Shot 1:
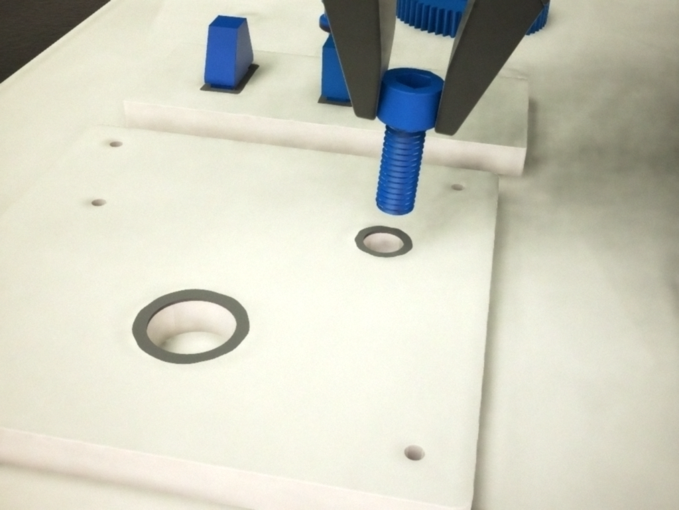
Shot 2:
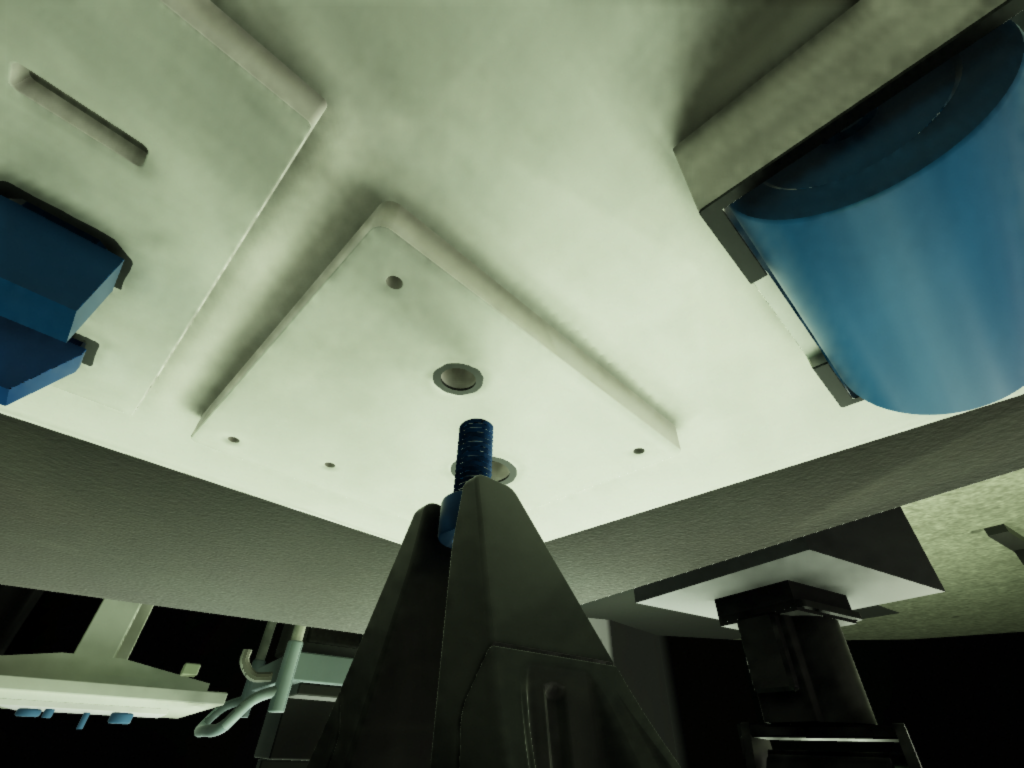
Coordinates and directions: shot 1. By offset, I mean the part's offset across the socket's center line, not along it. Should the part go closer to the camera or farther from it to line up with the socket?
Farther
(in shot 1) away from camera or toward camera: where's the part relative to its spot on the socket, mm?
toward camera, 5.7 mm
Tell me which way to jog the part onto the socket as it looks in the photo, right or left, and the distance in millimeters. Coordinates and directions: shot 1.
Left, 1.7 millimeters
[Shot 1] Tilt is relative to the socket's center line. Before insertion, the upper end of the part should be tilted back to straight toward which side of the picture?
Left
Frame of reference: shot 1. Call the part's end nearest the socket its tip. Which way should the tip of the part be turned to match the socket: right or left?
Right
